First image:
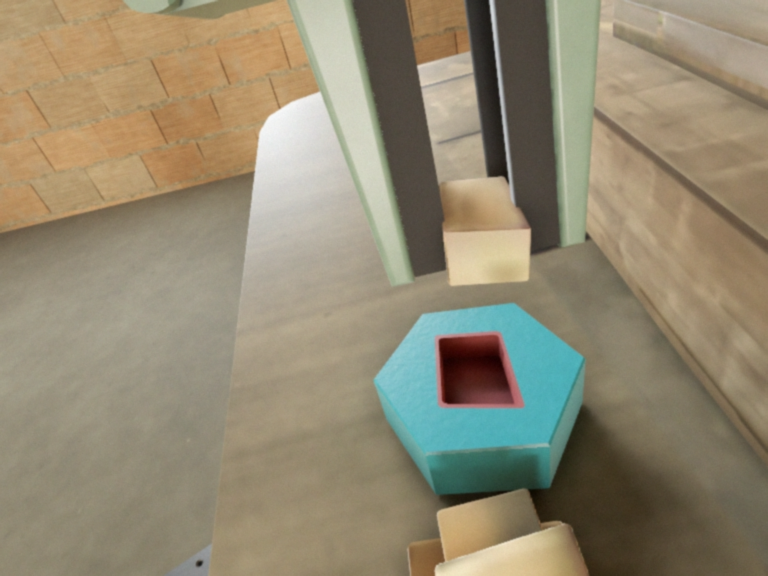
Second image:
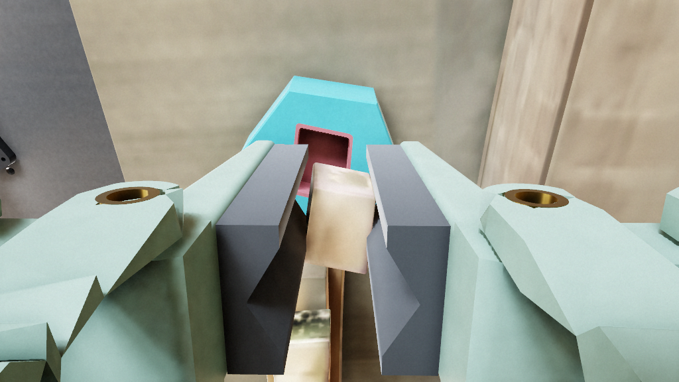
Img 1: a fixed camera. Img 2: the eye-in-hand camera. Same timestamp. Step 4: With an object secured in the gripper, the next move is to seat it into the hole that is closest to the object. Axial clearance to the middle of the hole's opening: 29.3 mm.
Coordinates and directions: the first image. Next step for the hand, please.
Move the object 4.3 mm left and 4.0 mm toward the camera. Then push it straight in.
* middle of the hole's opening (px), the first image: (475, 368)
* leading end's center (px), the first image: (482, 255)
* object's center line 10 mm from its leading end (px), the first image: (478, 212)
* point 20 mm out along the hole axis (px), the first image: (467, 305)
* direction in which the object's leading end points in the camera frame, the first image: [0.21, 0.77, 0.61]
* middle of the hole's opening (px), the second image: (322, 166)
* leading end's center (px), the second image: (339, 205)
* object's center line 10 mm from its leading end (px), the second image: (338, 227)
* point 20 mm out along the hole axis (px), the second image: (320, 198)
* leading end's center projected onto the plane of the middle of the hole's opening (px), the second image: (339, 156)
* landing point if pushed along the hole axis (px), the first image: (492, 353)
